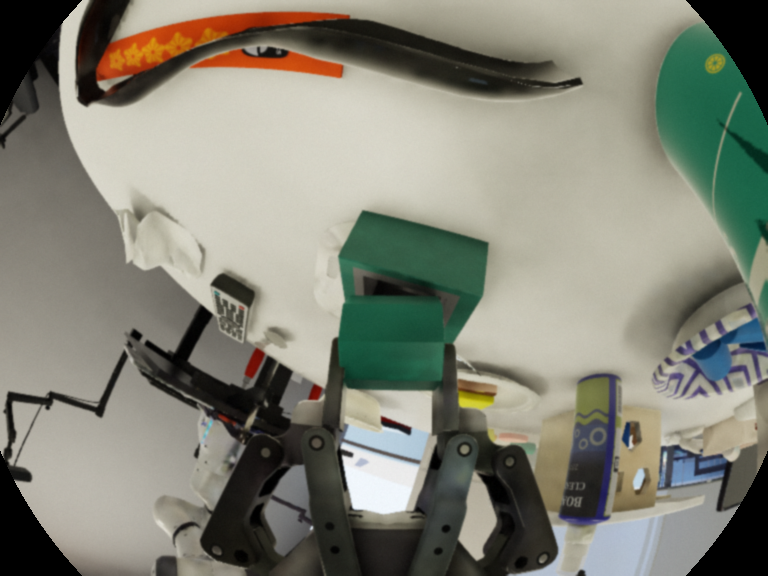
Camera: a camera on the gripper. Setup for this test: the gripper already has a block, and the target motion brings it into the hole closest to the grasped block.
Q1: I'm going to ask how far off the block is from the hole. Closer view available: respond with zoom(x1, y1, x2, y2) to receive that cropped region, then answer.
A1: zoom(230, 210, 500, 480)
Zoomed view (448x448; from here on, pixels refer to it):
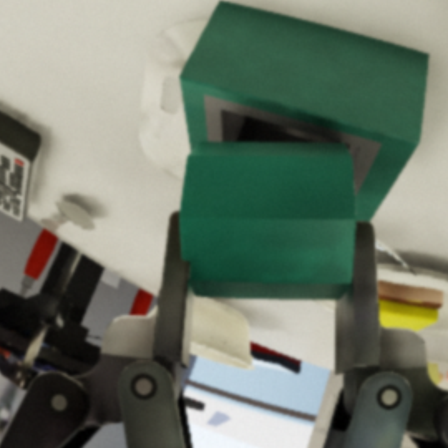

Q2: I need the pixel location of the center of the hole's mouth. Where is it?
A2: x=284, y=162

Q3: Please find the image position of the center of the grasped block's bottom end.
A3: x=272, y=157

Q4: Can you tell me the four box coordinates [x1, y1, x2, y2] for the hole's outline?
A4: [220, 109, 361, 206]

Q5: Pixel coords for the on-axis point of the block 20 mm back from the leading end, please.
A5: x=270, y=222

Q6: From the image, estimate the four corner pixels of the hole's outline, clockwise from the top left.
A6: x=220, y=109, x=361, y=147, x=335, y=206, x=223, y=174

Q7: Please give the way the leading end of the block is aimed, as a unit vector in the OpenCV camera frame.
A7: [0.05, -0.83, 0.56]

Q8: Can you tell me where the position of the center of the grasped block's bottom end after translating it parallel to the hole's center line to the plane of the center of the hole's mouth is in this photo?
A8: x=277, y=140

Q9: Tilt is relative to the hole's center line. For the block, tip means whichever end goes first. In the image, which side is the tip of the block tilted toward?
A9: Left

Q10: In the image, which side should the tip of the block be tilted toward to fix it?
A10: Right

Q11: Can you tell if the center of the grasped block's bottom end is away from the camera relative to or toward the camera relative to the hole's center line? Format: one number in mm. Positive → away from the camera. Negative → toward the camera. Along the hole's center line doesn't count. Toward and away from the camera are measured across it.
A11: -11

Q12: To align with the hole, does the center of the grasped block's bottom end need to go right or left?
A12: right

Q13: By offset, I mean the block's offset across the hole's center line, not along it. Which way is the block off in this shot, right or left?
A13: It's off to the left.

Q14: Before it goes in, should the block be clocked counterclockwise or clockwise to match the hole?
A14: clockwise

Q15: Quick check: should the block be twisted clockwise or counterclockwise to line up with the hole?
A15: clockwise

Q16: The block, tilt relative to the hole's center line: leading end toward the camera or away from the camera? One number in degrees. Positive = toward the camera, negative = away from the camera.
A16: -3

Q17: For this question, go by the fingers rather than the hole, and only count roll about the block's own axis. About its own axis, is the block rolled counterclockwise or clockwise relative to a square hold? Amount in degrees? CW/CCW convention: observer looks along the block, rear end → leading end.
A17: 7 deg counterclockwise
